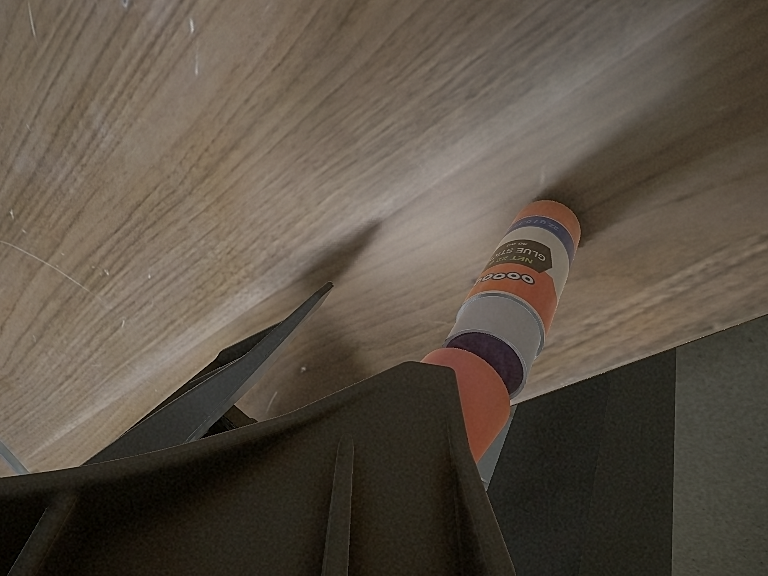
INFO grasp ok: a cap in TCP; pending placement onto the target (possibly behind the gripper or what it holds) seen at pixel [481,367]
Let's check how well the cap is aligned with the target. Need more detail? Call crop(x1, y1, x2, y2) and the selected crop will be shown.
crop(380, 270, 590, 480)
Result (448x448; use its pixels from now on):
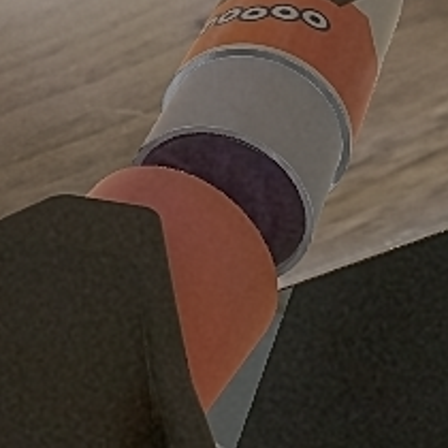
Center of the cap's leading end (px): (175, 262)
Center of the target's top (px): (217, 208)
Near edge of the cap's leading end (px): (211, 184)
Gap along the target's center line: 9.2 mm
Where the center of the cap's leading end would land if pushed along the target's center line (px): (196, 219)
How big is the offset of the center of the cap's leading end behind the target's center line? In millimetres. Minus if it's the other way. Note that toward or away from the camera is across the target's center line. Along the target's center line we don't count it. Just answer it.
3.1
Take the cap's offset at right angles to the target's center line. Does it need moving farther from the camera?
No.
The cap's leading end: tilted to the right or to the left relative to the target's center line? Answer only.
Right
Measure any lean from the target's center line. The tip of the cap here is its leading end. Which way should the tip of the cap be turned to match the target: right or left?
Left
